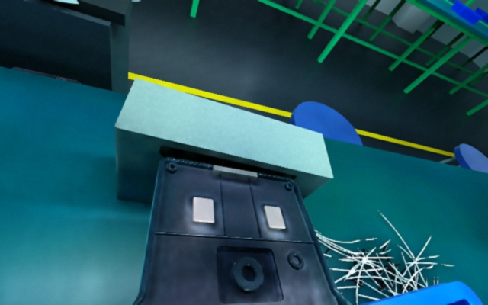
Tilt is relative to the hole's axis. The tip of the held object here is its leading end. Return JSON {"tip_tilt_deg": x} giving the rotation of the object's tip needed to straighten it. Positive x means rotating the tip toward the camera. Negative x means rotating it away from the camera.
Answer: {"tip_tilt_deg": 10}

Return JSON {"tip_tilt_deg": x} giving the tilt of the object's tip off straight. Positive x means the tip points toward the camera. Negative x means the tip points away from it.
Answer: {"tip_tilt_deg": -10}

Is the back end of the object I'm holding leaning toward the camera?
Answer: Yes.

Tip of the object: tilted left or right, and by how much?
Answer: Left by 7°
